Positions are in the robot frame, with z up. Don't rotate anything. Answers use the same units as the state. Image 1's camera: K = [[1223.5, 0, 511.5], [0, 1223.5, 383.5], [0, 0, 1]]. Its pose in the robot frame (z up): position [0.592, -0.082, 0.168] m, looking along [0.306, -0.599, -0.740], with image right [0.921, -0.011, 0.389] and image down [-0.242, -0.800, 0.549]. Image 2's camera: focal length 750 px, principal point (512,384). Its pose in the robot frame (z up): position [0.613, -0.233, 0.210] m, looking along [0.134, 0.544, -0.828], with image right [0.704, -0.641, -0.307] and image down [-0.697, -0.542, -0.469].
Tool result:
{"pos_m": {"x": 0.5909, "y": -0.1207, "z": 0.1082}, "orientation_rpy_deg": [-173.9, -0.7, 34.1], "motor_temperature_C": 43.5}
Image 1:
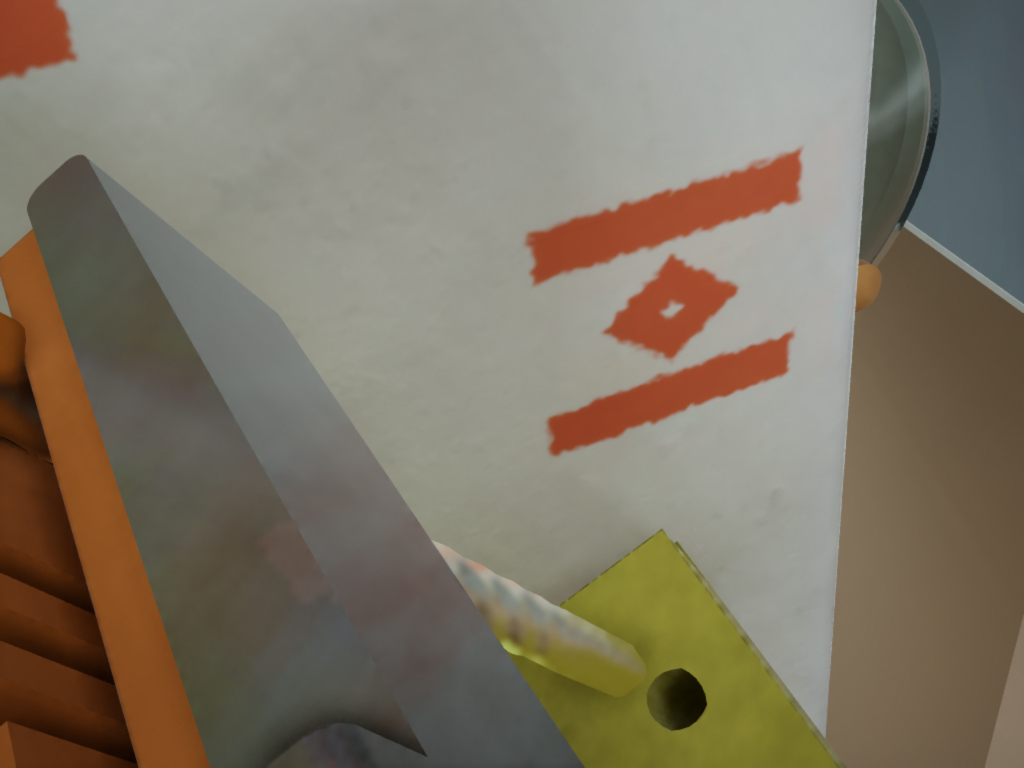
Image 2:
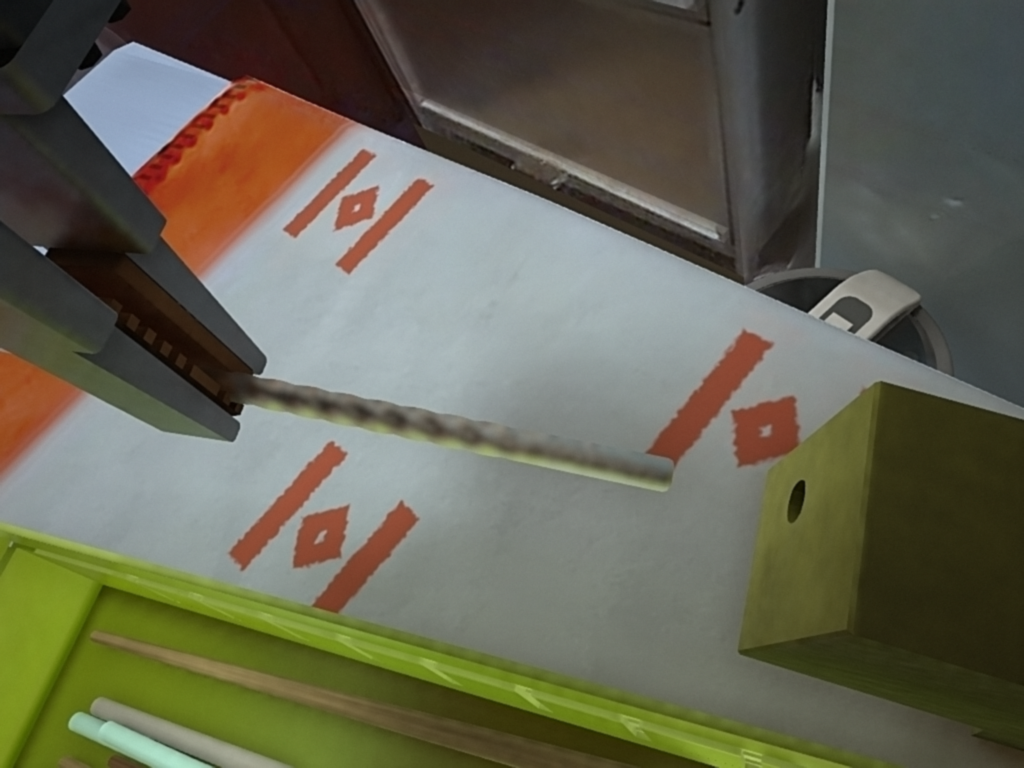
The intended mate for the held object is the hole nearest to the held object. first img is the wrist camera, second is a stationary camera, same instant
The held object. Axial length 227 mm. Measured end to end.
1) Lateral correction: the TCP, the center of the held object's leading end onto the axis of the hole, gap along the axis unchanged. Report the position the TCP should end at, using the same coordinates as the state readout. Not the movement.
{"x": 0.5923, "y": -0.1207, "z": 0.1101}
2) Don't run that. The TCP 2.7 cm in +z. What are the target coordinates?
{"x": 0.5909, "y": -0.1207, "z": 0.1352}
